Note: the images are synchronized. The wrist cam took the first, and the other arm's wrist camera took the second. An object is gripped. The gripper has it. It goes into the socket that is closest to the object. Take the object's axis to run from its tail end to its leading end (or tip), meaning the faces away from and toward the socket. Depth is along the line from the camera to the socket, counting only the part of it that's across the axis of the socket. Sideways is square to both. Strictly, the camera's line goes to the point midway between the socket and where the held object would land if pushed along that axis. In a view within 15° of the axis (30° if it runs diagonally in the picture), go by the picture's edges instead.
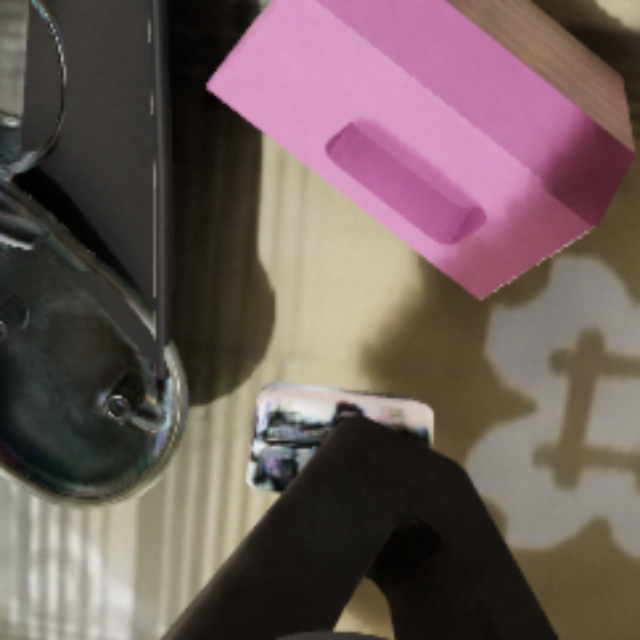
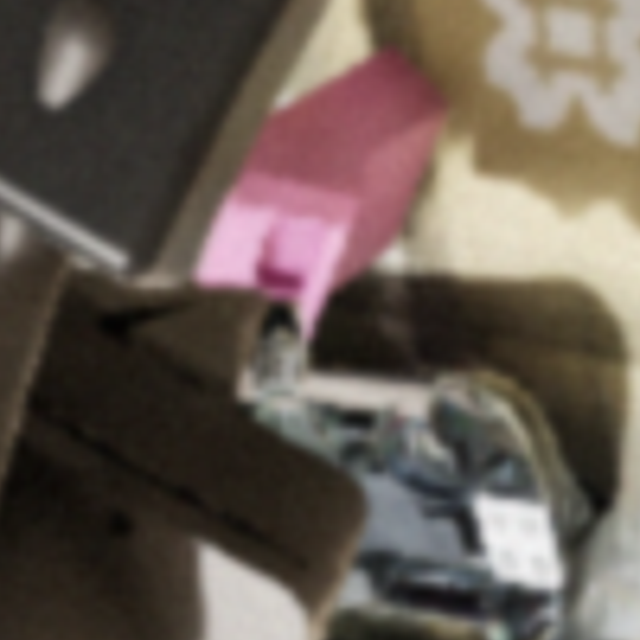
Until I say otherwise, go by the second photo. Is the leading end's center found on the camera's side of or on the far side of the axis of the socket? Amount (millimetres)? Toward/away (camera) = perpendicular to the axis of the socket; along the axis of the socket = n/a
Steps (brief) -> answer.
The second photo: leading end at x=280, y=337, socket at x=289, y=254
The first photo: leading end at x=341, y=416, socket at x=406, y=182
Let g be the gap along the axis, d the offset away from the second photo's camera, and s the offset to the right in the second photo
s ≈ -1.1 mm
In the second photo it looks 15.1 mm out along the axis: 0.67 g + 0.74 d = 15.1
In the first photo it looks 7.6 mm across the axis (right is positive): -1.0 d + 0.06 s = 7.6
Solving: g = 31.0 mm, d = -7.7 mm
Answer: camera's side, 7.7 mm

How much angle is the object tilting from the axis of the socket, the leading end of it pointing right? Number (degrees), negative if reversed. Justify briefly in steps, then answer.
Leading end at x=280, y=337
10 mm back along its center line: x=268, y=356
If it were straight, that would be at x=278, y=376
The difference has a component of 10.9 px left
At about 4.99 px/mm, that's 10.9 / 4.99 = 2.2 mm
Its tail end leans asin(2.2 / 10) = 13° that way, so its leading end points right
Answer: 13

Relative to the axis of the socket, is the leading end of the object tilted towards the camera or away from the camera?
away

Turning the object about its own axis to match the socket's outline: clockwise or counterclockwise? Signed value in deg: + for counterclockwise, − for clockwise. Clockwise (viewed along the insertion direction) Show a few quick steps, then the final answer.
Across its leading end, its midline runs from x=253, y=337 to x=306, y=337
Matched to the socket, that would run from x=255, y=327 to x=305, y=347
So it's rolled about 21° counterclockwise
Answer: -21
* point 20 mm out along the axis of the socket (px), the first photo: x=326, y=309
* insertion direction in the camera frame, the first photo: [0.47, -0.67, 0.58]
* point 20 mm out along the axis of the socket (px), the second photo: x=285, y=325
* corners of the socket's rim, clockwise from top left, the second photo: x=274, y=210, x=331, y=223, x=303, y=296, x=248, y=284
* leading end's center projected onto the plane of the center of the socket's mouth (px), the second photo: x=286, y=225
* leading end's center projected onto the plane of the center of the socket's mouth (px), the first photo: x=464, y=210
